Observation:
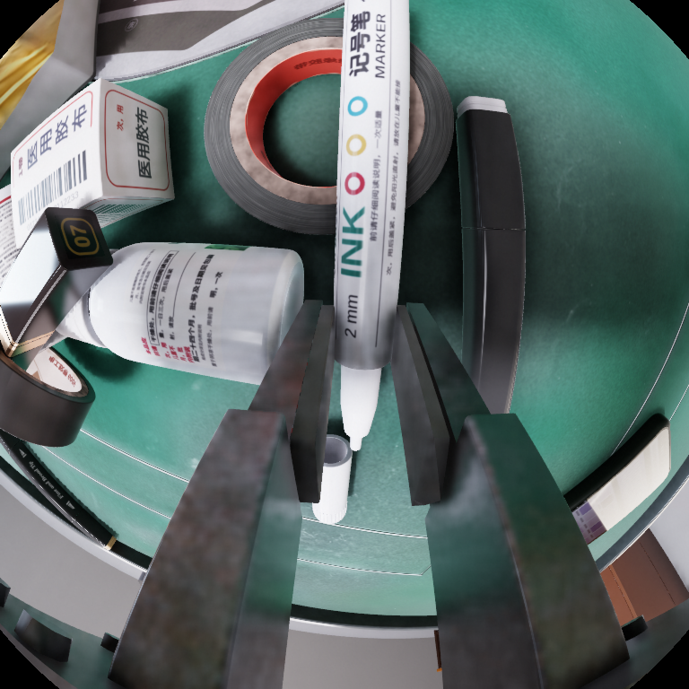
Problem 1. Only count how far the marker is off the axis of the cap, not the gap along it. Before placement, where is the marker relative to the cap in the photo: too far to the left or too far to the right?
It's too far to the right.
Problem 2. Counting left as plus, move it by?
8.0 mm
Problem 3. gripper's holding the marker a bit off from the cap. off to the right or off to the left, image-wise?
to the right
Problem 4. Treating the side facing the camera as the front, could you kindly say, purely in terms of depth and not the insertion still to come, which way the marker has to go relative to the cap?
Toward the back
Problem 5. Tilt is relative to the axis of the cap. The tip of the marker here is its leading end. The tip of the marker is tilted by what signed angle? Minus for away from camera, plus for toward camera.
+6°
